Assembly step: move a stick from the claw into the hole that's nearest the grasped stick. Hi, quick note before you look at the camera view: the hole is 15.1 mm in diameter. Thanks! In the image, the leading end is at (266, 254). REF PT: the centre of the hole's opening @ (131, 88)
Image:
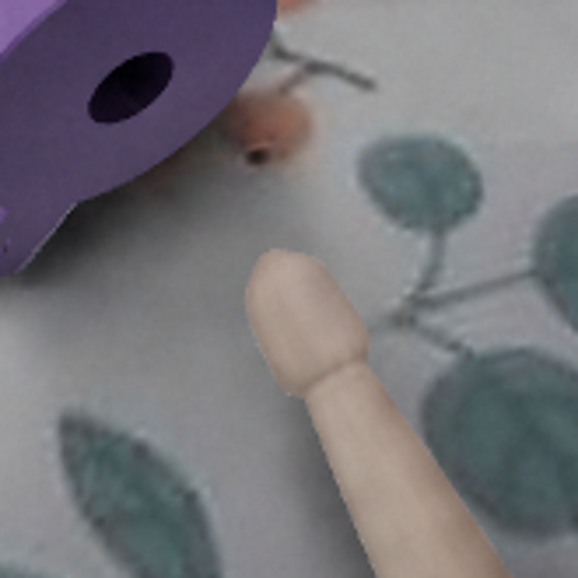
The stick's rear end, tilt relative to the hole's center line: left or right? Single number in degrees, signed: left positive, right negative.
8
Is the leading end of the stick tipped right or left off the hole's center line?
Right
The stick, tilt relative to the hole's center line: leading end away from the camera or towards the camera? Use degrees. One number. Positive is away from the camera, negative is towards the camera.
-2
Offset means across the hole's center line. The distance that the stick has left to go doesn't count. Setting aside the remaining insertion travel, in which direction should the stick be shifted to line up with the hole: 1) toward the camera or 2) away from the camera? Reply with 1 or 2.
1
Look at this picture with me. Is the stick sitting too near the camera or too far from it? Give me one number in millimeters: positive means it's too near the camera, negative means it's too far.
-4.7 mm
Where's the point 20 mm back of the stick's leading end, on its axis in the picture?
(339, 386)
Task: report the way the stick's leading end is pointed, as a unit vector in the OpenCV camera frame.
[-0.46, -0.78, 0.41]
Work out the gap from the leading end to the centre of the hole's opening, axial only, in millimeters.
31.6
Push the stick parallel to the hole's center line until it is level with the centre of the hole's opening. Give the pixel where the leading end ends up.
(146, 96)
